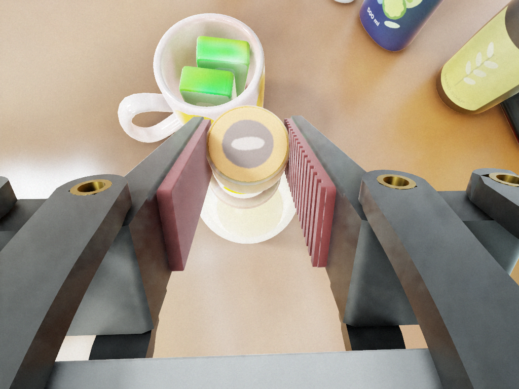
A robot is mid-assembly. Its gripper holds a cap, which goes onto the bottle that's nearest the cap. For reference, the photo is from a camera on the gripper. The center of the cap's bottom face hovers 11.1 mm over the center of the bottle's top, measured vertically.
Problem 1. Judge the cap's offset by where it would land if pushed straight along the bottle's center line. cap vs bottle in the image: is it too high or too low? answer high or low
high
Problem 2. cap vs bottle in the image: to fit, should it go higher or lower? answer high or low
low
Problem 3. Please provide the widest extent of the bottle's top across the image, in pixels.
74
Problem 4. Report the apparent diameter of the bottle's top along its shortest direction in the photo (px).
70
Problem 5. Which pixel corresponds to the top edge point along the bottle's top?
(244, 134)
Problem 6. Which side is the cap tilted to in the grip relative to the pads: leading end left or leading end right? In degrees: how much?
0°
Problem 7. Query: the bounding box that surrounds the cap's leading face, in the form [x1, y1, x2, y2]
[209, 119, 287, 193]
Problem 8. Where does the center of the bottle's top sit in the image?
(243, 169)
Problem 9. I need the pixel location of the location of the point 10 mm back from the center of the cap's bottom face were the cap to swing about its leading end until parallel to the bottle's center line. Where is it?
(247, 148)
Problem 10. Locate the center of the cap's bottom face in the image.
(248, 155)
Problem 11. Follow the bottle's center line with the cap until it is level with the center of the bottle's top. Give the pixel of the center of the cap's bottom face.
(249, 162)
